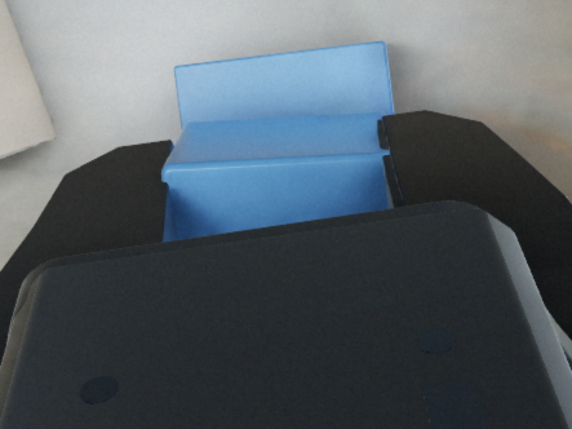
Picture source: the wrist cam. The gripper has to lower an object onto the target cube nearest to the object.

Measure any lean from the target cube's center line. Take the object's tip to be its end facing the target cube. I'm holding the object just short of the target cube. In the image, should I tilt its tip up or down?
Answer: Down
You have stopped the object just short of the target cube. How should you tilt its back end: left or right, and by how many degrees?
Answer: Left, 6°
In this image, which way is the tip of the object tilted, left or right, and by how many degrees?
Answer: Left, 6 degrees
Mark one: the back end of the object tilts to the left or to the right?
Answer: right
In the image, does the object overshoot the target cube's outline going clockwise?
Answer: Yes.
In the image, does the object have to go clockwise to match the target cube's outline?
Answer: No.
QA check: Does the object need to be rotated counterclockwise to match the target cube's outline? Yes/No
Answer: Yes
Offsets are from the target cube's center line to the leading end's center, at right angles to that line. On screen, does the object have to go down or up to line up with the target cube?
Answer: Up
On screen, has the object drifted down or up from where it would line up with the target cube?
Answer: Down
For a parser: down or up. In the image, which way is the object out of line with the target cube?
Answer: down
